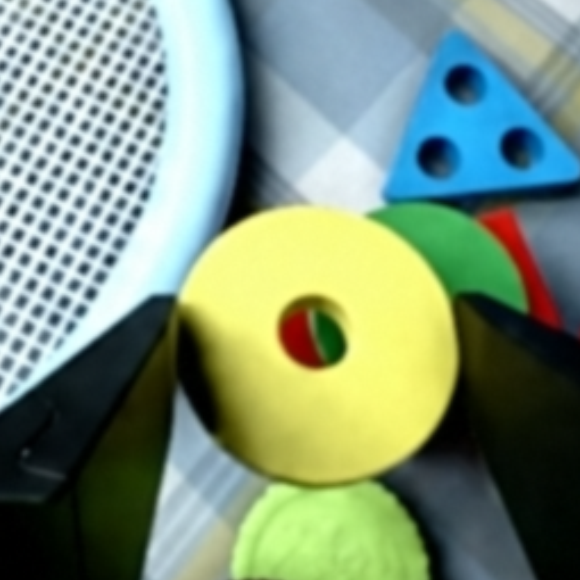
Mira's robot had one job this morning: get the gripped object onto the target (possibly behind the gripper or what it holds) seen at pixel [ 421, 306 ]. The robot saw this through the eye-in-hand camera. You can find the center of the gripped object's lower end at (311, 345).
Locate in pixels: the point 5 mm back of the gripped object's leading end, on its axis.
(314, 336)
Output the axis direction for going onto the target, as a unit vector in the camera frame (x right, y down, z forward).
[-0.02, 0.25, 0.97]
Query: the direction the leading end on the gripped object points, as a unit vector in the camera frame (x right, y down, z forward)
[-0.02, 0.48, 0.88]
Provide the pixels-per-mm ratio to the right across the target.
4.9
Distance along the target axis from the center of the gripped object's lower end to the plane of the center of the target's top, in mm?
24.3 mm
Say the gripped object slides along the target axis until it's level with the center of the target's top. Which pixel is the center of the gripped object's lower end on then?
(297, 351)
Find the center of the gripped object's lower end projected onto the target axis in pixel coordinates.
(460, 292)
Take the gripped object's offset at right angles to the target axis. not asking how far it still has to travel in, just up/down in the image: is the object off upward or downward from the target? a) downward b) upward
a
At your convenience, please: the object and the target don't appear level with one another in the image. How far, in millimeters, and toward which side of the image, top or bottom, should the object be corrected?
Toward the top, 8.8 mm
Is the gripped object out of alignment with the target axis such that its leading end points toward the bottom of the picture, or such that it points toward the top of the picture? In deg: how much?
14° down
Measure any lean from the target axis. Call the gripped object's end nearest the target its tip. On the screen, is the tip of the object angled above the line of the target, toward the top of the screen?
No
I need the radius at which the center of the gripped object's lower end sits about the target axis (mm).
26.8
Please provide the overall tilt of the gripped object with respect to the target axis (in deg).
14
